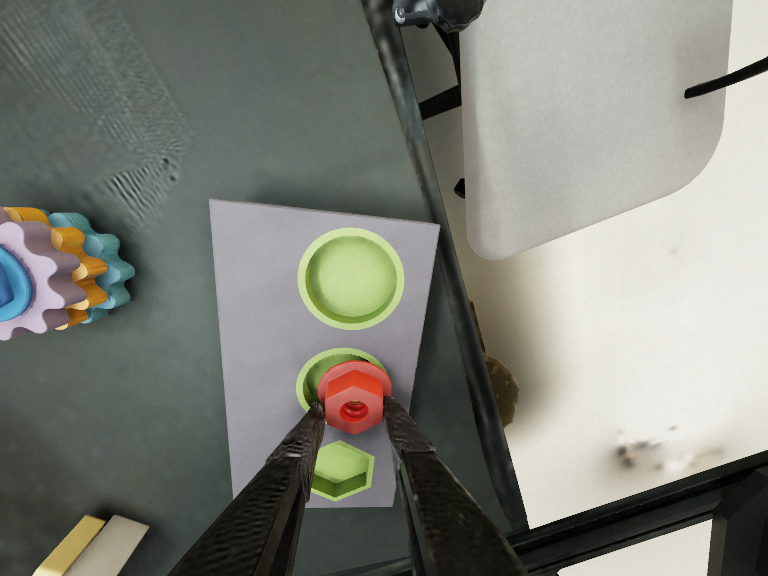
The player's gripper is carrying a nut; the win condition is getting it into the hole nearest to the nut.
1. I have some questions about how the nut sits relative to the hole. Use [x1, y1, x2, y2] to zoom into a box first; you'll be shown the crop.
[260, 280, 460, 480]
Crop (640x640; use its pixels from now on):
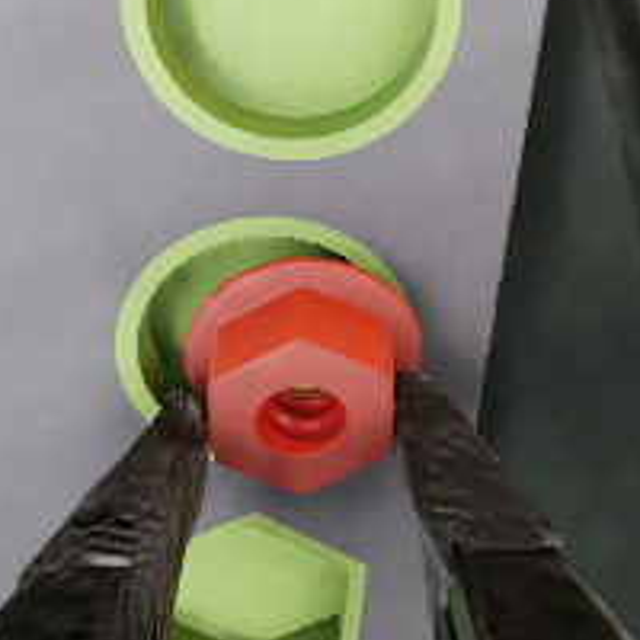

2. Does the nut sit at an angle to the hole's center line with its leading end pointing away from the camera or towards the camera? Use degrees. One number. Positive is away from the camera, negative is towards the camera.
-5

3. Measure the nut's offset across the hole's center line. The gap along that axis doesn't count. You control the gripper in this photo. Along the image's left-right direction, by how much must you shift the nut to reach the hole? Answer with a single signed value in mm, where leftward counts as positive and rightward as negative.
+6 mm

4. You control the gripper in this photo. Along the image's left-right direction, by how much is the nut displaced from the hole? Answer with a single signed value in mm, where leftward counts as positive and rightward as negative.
-6 mm

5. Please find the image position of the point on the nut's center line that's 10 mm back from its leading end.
(302, 404)

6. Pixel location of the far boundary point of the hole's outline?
(261, 451)

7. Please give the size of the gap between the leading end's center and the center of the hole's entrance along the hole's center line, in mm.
2 mm

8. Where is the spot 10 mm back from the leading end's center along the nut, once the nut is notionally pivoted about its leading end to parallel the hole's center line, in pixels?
(303, 399)

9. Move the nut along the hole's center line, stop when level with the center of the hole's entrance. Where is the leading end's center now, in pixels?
(305, 340)
